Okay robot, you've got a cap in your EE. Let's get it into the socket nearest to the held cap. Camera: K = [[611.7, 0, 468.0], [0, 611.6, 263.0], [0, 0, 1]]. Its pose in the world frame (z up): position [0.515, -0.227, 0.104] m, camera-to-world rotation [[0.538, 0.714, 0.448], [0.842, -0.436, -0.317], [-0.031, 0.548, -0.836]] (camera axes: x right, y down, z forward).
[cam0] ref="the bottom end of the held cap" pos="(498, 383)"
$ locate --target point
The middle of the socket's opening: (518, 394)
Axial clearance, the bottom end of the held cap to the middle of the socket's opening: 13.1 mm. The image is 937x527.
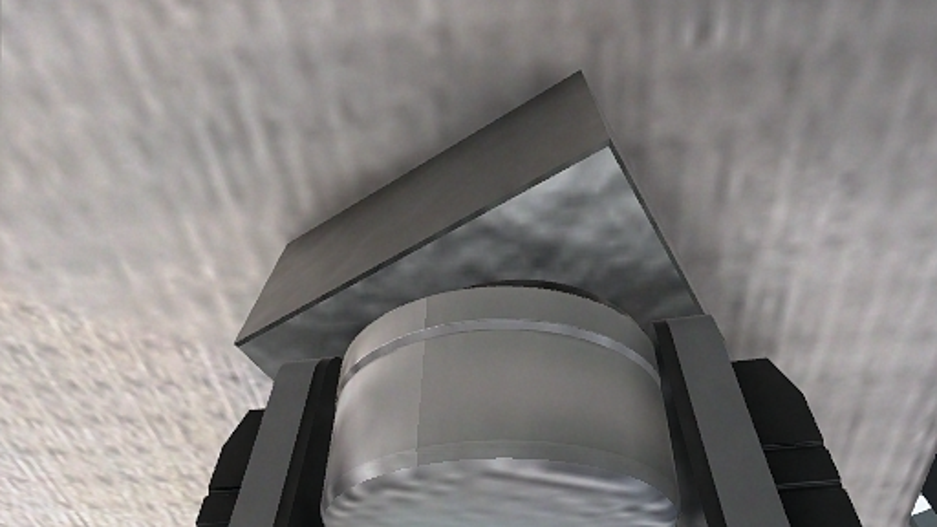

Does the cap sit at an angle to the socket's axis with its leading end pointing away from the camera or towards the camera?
Towards

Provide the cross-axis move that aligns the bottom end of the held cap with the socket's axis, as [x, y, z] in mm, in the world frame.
[14.8, -5.1, 0.0]

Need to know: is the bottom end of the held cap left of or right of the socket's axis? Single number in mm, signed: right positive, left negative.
-3

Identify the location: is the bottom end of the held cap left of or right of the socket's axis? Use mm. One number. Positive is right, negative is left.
-3

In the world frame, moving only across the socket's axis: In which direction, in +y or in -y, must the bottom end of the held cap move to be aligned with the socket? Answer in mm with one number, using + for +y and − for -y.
-5

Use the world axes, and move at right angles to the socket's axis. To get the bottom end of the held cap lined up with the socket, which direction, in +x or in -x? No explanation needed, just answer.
+x

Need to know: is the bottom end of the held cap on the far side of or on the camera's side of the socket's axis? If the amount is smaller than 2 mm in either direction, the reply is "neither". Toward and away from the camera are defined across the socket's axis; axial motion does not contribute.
Camera's side

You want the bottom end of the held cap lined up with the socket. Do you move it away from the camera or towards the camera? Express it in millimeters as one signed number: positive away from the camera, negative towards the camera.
15

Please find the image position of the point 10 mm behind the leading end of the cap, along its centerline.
(501, 456)

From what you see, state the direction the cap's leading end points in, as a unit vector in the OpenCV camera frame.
[0.00, -0.75, 0.66]

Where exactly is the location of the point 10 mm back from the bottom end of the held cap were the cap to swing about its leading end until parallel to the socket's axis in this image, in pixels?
(499, 443)

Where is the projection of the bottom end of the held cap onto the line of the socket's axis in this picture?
(521, 460)

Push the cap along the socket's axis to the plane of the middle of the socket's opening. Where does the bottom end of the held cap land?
(497, 320)
